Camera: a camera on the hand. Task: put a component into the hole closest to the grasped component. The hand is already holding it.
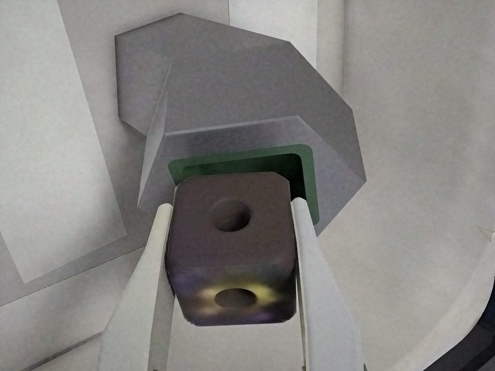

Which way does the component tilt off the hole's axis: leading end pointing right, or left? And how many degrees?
Right, 1 degree
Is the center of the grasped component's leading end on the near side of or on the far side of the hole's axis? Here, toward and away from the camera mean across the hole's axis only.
Near side
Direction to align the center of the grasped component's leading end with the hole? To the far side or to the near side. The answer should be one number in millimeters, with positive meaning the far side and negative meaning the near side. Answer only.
3.3
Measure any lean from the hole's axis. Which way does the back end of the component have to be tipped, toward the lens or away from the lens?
Away from the lens
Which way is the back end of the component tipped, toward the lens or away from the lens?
Toward the lens
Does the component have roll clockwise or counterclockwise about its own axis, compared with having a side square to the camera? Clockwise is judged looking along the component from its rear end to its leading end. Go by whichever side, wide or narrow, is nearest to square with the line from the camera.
Counterclockwise
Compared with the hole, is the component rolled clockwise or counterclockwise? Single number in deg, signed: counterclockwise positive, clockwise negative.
-5
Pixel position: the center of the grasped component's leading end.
[236, 206]
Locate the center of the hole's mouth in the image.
[249, 195]
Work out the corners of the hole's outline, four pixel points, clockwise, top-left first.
[179, 166], [300, 152], [309, 220], [206, 232]
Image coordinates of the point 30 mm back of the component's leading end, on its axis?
[235, 286]
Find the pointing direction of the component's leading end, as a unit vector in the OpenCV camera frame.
[-0.01, -0.74, 0.67]
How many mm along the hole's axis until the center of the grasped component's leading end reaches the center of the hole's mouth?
6.5 mm
